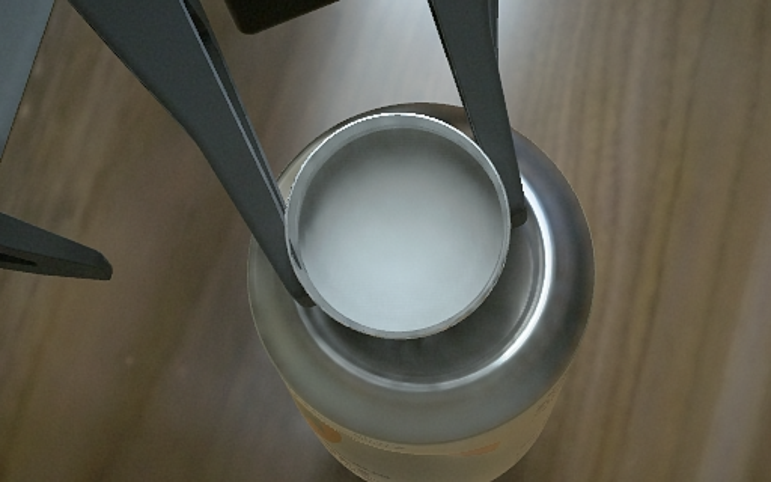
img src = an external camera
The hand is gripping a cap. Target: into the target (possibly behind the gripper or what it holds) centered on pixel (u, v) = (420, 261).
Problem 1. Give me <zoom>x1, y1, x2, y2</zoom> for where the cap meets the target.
<zoom>160, 2, 640, 482</zoom>
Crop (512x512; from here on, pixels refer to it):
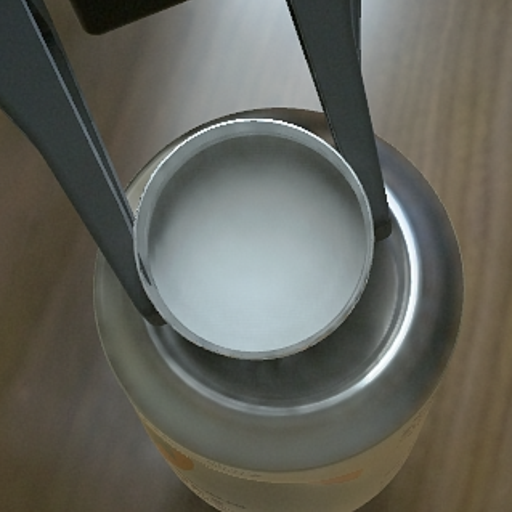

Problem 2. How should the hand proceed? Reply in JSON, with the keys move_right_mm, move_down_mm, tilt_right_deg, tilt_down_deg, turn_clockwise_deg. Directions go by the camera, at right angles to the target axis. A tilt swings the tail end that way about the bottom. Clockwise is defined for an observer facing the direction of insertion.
{"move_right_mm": 3.1, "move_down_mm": 2.6, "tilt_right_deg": 1, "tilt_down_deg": -8, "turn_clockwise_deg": 0}

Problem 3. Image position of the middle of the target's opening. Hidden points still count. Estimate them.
[277, 276]

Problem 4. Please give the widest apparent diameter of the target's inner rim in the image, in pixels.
256

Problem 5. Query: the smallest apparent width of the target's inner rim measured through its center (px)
249

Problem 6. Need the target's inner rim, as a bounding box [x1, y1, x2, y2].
[151, 153, 406, 403]

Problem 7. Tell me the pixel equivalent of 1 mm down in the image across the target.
5.6

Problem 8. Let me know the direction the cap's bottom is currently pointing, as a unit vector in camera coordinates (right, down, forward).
[0.06, 0.07, 1.00]

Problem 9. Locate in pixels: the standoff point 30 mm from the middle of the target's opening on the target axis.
[275, 239]

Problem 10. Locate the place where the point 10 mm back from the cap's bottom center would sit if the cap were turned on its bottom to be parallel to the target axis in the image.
[256, 232]

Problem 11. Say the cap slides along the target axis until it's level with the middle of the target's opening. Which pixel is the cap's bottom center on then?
[260, 262]
